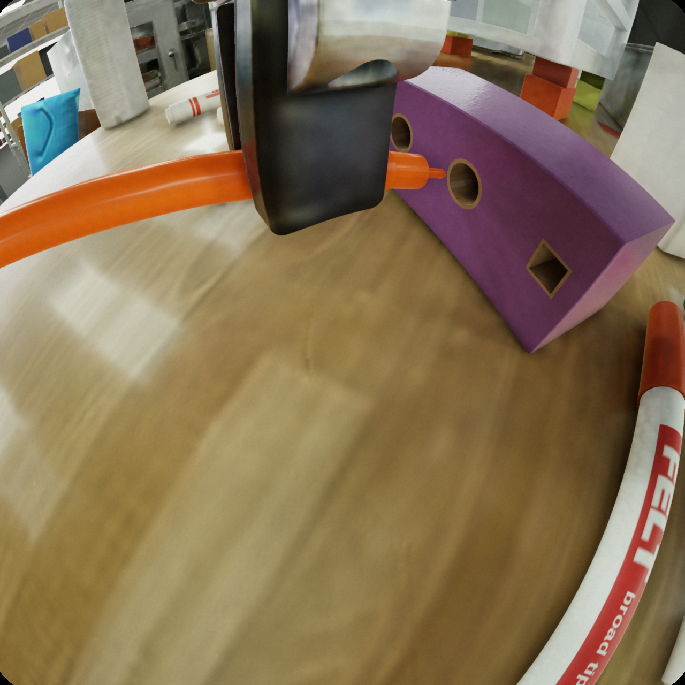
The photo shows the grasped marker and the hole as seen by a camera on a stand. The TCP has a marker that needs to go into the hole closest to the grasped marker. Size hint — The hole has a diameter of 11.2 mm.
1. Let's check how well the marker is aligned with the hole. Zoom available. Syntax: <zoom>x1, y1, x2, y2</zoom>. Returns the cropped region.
<zoom>370, 110, 510, 250</zoom>
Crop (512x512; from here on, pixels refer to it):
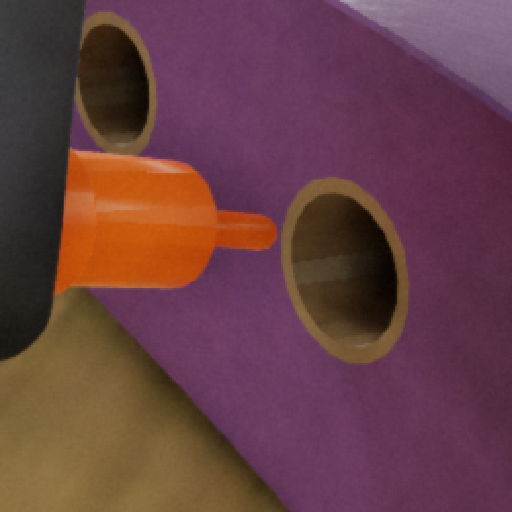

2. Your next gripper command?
Swing the marker's back end 8.8 deg down in the image and 11.1 deg farther from the camera, pivoting on its leading end. Move the marker 3.4 mm down in the image and 2.8 mm closer to the camera. Then push it straight in.
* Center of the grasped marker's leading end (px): (271, 233)
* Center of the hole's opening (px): (342, 270)
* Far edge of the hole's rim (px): (293, 276)
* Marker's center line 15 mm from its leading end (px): (107, 222)
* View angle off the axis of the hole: 49.6 deg
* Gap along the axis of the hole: 3.4 mm
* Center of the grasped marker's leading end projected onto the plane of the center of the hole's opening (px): (307, 228)
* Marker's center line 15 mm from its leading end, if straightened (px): (88, 263)
